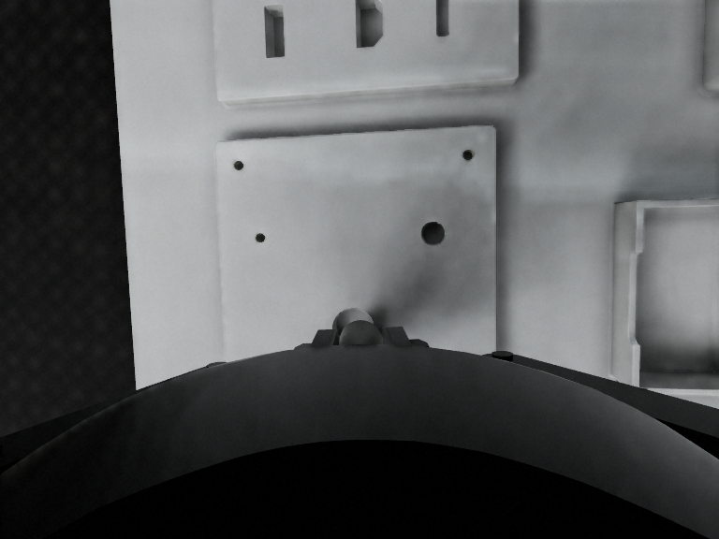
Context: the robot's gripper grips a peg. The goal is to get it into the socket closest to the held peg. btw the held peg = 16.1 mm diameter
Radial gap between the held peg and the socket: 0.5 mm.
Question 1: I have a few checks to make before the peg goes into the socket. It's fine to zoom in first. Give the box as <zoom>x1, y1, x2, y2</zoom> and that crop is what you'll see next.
<zoom>300, 270, 420, 390</zoom>
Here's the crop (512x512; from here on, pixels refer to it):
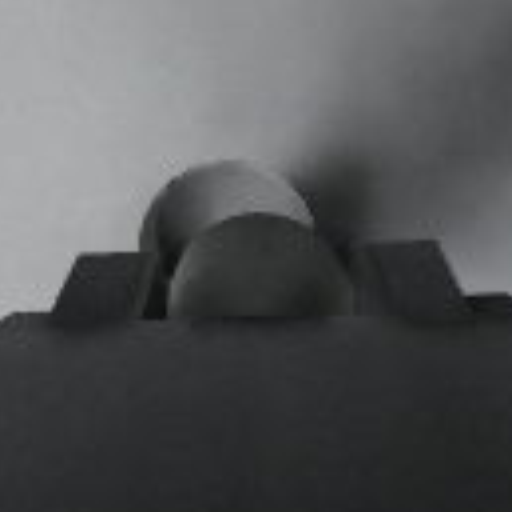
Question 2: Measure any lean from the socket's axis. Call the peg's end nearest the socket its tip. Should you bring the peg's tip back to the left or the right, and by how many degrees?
The right, 10°
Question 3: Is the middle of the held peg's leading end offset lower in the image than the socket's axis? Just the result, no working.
Yes
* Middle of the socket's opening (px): (228, 252)
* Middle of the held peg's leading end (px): (259, 296)
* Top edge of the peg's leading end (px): (259, 210)
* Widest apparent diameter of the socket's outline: 184 px
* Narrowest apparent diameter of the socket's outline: 176 px
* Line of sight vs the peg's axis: 18°
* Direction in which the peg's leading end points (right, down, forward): [0.00, -0.16, 0.99]
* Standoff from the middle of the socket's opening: 6.0 mm
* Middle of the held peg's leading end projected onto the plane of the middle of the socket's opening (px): (269, 281)
